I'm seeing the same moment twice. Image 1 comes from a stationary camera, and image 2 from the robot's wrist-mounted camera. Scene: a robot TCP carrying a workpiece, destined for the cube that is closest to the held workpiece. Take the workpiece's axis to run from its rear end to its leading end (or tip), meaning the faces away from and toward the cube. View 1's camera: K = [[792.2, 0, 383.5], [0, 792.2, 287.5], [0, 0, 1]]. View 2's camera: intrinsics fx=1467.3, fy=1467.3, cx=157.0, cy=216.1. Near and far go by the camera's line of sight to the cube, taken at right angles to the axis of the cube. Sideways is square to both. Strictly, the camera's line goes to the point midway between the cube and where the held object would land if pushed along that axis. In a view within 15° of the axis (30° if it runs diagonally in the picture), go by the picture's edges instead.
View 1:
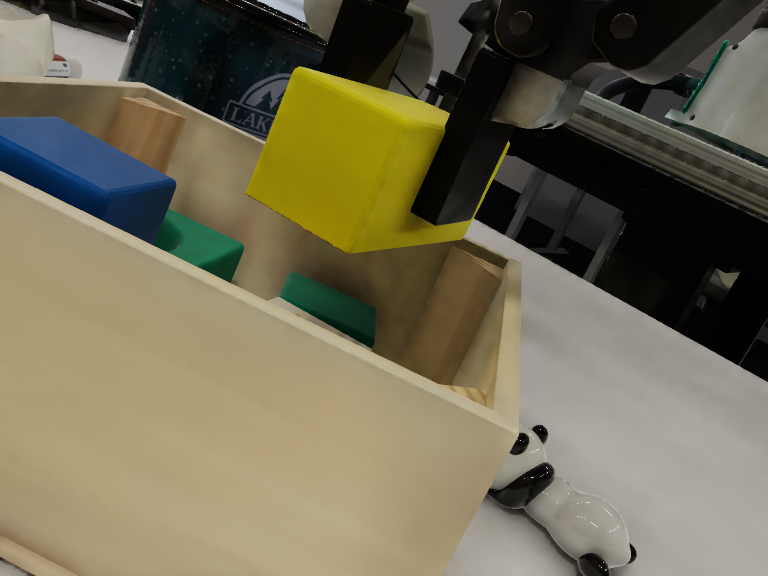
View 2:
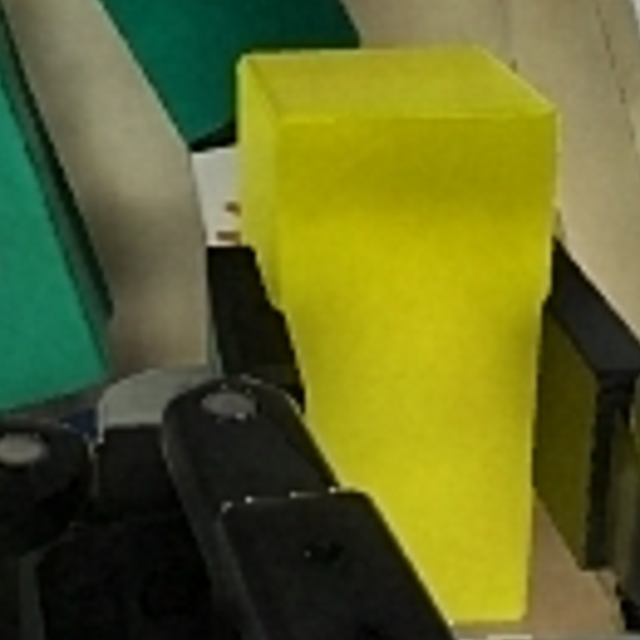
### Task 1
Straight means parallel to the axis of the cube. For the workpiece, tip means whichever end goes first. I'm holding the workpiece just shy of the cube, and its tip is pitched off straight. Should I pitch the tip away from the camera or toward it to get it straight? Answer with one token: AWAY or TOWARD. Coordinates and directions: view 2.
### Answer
AWAY
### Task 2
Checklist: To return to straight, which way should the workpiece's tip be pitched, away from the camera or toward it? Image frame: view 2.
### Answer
The tip should be pitched 2° away from the camera.
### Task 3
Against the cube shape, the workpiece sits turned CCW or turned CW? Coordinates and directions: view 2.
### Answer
CW
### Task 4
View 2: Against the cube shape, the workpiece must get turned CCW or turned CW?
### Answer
CCW
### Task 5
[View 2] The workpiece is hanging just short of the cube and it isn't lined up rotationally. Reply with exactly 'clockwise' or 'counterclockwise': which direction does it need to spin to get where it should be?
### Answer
counterclockwise
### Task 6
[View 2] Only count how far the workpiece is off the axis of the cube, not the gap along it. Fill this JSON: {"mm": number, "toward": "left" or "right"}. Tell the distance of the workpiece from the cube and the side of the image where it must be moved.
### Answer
{"mm": 3, "toward": "left"}
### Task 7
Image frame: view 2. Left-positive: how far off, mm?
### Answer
-3 mm
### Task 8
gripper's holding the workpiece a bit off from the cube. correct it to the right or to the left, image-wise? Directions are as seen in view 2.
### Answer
to the left
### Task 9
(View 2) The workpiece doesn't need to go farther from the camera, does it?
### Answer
Yes, it does.
